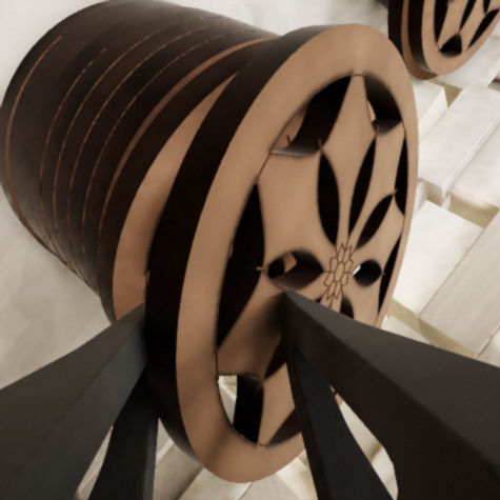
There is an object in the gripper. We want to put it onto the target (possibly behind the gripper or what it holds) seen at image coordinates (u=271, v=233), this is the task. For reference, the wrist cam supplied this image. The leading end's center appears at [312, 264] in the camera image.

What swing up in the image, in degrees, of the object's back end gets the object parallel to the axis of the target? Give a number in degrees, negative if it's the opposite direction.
-16
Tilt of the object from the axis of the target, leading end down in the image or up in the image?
down
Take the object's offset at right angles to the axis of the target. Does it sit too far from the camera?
No.
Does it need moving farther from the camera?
Yes.
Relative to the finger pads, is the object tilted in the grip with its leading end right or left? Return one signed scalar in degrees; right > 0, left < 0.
-45
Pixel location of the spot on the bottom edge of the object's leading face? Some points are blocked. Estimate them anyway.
[237, 462]
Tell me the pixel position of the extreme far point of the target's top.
[325, 270]
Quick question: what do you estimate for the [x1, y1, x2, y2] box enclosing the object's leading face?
[144, 25, 394, 465]
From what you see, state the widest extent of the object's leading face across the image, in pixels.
453 px
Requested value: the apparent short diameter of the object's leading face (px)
224 px
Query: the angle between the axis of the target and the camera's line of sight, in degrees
59 deg
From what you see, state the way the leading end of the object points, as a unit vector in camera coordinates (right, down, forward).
[-0.81, -0.27, 0.53]
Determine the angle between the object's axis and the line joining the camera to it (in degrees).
64 deg
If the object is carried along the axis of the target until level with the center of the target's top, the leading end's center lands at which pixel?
[251, 221]
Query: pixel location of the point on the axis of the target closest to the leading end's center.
[329, 273]
